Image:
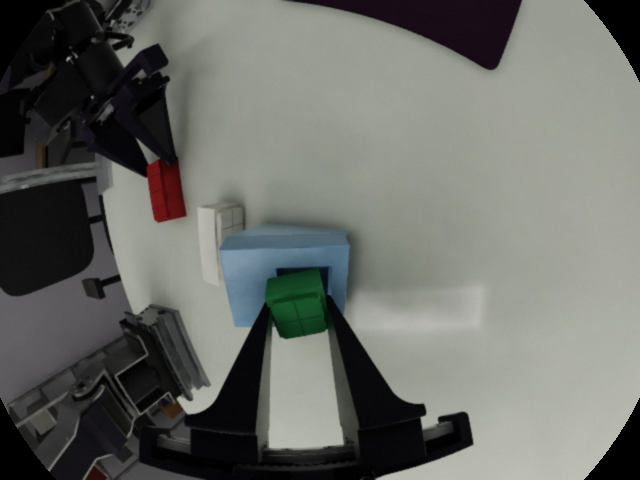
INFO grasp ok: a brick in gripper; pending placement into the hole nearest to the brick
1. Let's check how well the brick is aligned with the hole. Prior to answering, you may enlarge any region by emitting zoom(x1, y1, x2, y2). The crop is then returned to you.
zoom(220, 230, 370, 380)
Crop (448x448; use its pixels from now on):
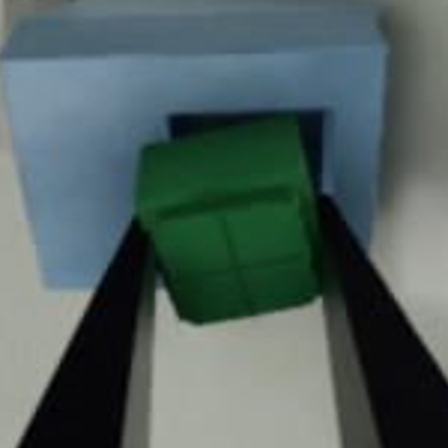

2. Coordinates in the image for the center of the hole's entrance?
[250, 183]

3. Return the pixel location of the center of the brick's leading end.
[234, 193]

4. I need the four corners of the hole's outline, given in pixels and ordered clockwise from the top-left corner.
[161, 114], [335, 108], [329, 242], [174, 249]

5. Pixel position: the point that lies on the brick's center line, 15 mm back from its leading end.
[236, 238]

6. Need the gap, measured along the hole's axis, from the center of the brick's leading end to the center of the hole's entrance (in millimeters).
2.0

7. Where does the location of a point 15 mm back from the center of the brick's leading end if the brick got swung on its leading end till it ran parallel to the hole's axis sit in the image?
[236, 238]

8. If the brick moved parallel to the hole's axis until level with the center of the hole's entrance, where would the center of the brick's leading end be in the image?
[233, 187]

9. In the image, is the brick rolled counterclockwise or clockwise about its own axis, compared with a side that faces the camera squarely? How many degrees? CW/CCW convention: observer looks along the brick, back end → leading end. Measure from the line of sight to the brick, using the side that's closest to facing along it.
11 degrees counterclockwise

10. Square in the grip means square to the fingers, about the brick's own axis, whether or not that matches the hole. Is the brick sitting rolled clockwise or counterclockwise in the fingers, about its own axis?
Counterclockwise

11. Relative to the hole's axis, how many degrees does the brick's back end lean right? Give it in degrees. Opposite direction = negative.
0

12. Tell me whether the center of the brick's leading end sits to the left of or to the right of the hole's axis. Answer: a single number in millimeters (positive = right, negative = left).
-3.6

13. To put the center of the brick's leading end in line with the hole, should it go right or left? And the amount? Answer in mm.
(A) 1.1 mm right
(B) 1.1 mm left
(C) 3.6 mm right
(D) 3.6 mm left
C

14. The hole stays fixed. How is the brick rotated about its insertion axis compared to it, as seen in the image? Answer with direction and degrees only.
counterclockwise 11 degrees

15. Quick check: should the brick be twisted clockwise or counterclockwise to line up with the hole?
clockwise

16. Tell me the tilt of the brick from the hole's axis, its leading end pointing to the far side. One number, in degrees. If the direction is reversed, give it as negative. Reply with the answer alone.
0
